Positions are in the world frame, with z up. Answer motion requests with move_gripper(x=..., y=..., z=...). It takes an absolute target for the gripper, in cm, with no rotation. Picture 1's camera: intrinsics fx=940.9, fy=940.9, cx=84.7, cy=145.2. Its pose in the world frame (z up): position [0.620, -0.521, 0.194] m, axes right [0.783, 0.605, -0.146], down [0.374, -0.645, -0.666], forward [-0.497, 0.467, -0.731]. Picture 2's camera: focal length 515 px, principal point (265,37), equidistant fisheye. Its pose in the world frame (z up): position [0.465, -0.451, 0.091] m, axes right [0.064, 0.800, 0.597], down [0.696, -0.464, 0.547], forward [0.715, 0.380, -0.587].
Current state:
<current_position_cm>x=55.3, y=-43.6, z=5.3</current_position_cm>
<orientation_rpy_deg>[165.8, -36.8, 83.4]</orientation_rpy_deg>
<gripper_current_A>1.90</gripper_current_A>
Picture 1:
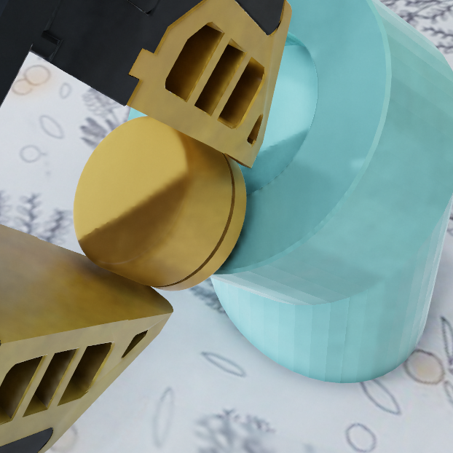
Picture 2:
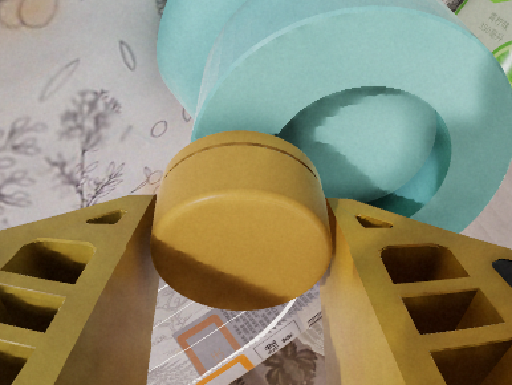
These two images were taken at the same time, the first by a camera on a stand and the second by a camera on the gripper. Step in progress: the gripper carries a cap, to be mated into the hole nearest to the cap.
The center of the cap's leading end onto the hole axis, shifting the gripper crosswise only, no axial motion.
move_gripper(x=55.2, y=-41.7, z=6.5)
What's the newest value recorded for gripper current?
1.90 A
